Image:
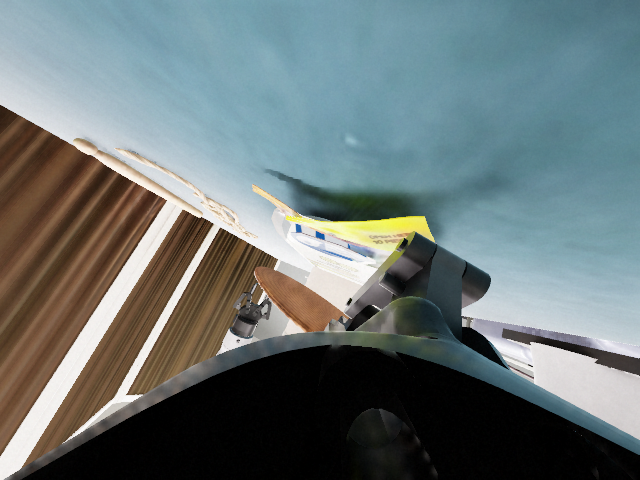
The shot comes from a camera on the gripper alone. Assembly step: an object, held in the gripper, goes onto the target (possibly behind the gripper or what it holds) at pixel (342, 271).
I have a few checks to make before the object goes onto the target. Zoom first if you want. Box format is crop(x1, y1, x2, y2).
crop(150, 150, 450, 450)
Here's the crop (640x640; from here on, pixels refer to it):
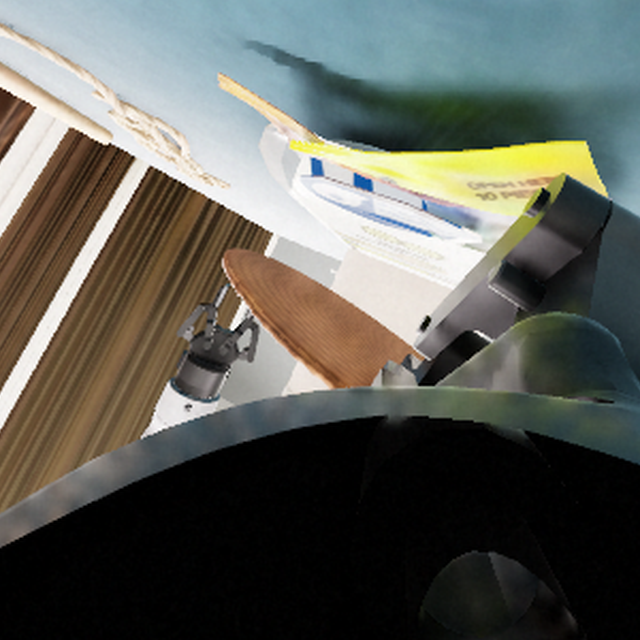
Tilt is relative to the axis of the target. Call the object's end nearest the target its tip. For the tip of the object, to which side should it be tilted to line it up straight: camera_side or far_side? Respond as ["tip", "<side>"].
["tip", "far_side"]
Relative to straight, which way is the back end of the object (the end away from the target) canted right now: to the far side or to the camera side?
Far side
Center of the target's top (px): (409, 258)
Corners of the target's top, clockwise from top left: (258, 169), (579, 288), (484, 302), (345, 246)
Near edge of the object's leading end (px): (351, 388)
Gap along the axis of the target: 44.2 mm
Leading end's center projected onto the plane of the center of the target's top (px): (406, 255)
